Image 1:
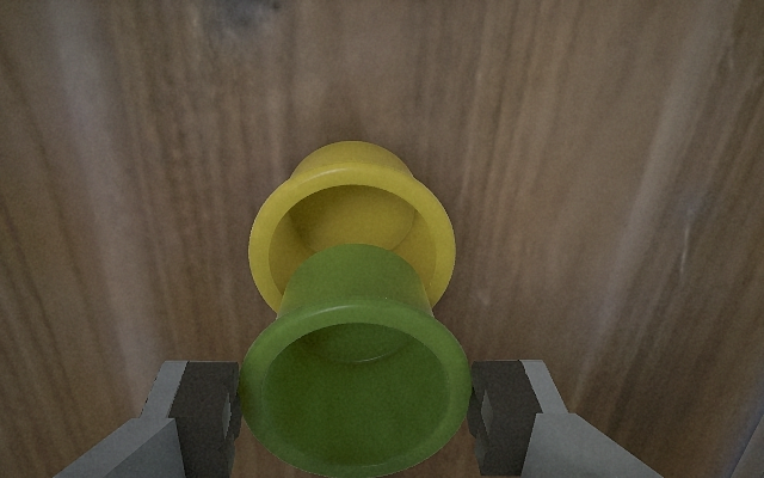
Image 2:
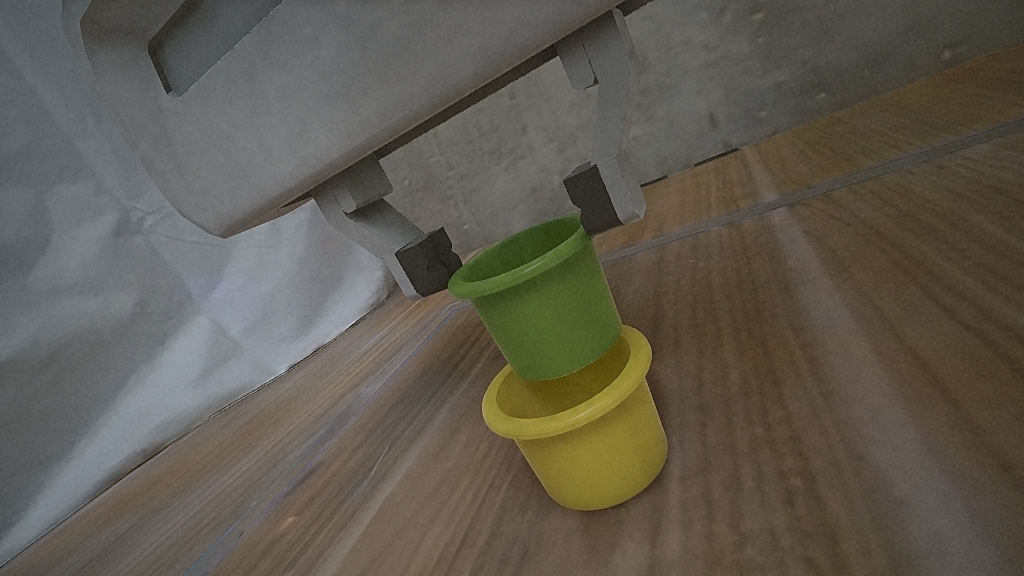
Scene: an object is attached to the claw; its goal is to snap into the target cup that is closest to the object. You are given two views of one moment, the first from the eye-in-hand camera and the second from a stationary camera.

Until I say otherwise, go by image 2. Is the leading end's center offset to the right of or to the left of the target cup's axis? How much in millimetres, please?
Right, 5.0 mm
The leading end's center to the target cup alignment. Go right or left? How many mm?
Left, 5.0 mm
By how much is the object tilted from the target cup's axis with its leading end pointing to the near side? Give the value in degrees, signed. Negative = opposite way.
-1
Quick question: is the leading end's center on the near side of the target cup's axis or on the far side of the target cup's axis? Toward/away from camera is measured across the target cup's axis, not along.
Far side
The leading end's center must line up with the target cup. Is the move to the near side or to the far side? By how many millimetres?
Near side, 12.1 mm
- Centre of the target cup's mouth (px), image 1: (353, 262)
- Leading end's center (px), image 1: (355, 305)
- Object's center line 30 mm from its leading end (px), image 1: (356, 380)
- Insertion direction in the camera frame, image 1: [-0.05, -0.49, 0.87]
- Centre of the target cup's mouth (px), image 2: (560, 369)
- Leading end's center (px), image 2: (566, 344)
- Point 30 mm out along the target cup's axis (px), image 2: (519, 284)
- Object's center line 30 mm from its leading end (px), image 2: (528, 265)
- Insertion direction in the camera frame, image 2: [0.42, 0.87, 0.26]
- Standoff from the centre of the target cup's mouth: 1.2 mm
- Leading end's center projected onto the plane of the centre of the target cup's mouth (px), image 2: (567, 347)
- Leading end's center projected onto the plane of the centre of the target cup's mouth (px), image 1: (355, 302)
